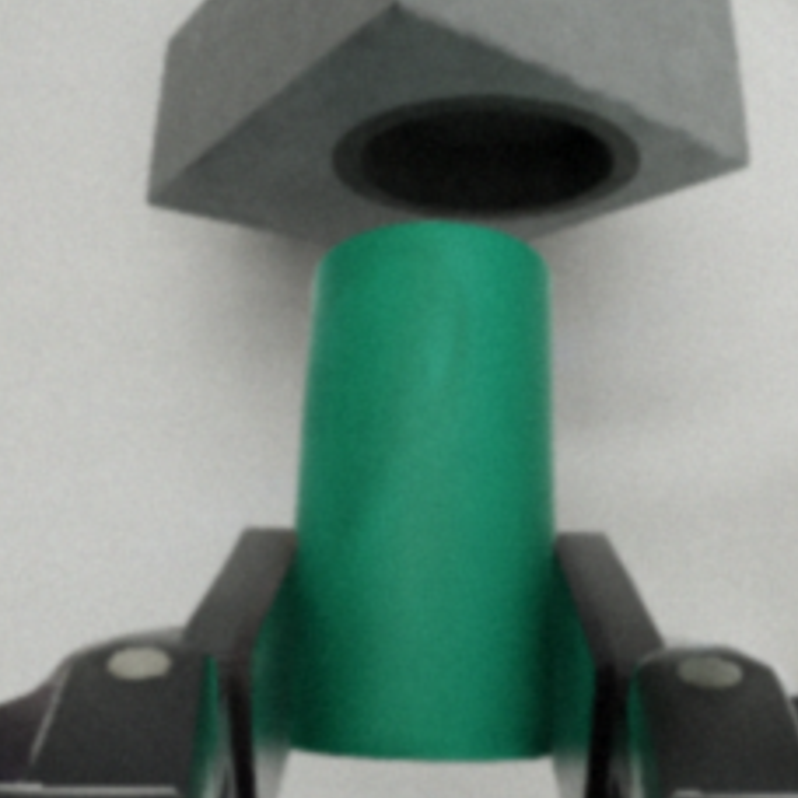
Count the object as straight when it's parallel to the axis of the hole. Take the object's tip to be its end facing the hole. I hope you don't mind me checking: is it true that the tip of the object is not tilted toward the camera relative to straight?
Yes
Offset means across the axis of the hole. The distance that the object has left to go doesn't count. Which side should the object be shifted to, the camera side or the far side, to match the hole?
The far side, 5.9 mm.
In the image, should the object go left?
No
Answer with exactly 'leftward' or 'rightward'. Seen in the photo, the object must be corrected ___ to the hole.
rightward
